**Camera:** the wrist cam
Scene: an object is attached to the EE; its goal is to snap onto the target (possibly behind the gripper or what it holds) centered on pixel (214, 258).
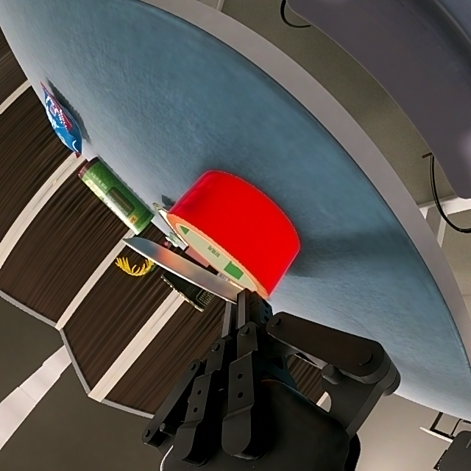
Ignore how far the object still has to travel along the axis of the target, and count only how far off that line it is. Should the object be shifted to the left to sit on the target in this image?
No
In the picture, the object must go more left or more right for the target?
More right
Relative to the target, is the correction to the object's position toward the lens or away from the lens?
Toward the lens
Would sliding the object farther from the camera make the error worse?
Yes
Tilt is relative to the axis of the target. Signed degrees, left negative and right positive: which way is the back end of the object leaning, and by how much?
+12°
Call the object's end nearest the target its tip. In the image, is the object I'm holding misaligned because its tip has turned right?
No
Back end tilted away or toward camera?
away
